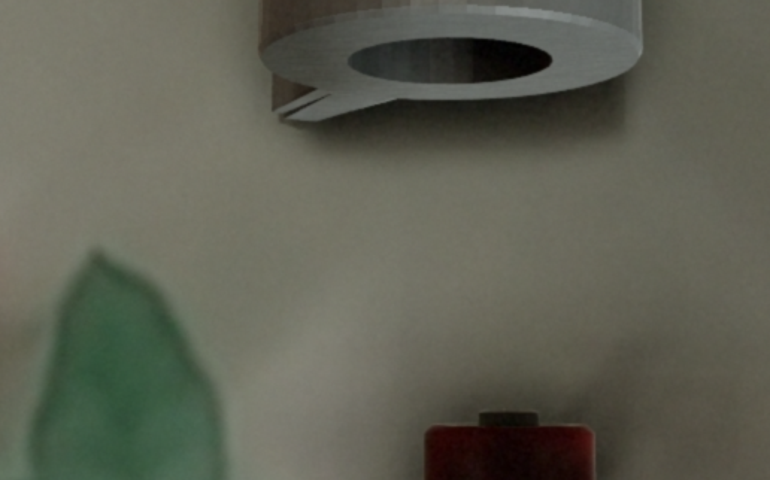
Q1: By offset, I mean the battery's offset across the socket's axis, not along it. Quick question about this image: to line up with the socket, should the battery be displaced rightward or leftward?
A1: It should be displaced leftward.

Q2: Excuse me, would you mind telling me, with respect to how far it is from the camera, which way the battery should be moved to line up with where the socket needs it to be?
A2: Farther from the camera
